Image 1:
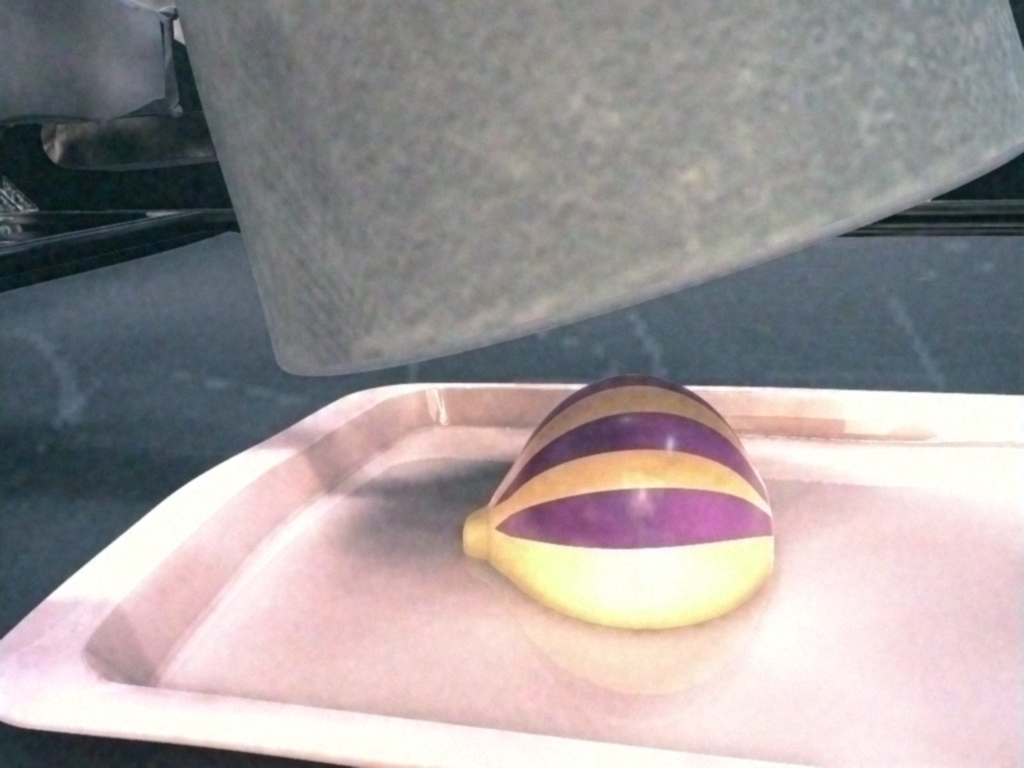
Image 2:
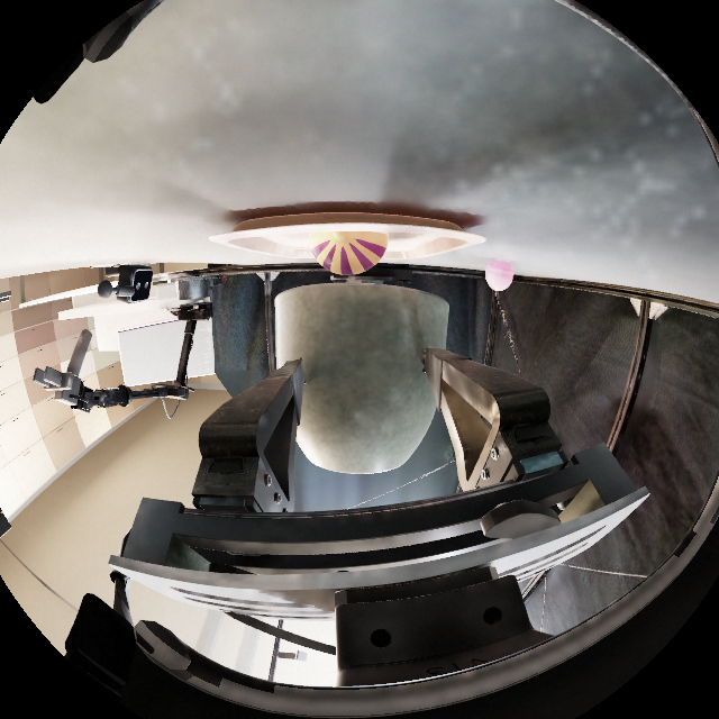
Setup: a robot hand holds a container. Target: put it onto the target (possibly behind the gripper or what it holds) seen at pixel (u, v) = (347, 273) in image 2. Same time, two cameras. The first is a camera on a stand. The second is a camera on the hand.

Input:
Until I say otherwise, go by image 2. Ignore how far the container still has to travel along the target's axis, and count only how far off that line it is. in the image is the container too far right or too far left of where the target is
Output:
too far right

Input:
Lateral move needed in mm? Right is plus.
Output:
-10.8 mm

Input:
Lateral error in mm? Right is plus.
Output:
10.8 mm

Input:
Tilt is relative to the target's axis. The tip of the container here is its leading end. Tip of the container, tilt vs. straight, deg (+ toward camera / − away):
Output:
-16°

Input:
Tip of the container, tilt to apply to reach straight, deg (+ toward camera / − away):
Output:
16°
